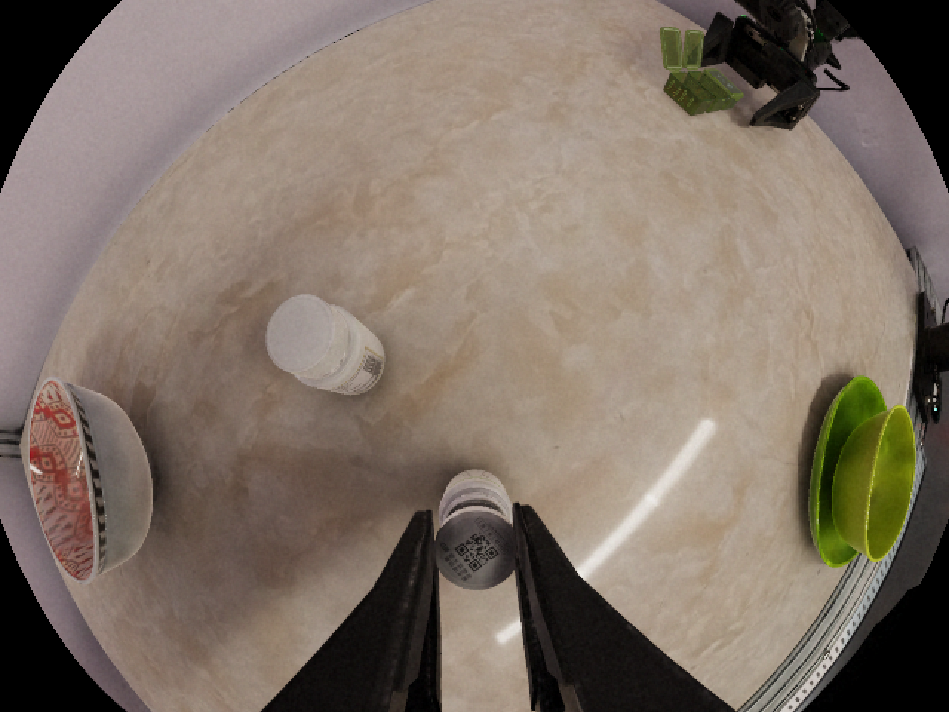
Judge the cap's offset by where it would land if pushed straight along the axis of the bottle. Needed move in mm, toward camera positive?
3.1 mm
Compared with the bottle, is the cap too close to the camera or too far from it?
Too far
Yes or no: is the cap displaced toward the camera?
No
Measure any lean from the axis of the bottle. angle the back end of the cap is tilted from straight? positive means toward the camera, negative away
+10°
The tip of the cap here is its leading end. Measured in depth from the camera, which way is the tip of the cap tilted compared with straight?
Away from the camera
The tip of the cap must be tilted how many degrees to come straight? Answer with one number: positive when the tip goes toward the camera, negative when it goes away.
+10°
